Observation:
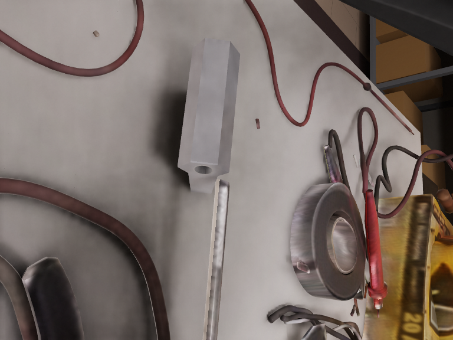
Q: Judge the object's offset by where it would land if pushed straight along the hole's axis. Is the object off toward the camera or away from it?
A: away
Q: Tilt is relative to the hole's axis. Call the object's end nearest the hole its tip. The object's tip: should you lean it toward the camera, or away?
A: away
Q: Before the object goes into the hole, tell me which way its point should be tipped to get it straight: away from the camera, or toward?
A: Away
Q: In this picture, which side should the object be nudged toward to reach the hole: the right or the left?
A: It should be nudged toward the left.
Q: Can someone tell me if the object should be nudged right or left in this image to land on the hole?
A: It should be nudged left.
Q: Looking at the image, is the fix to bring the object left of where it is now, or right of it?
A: The fix is to bring it left.
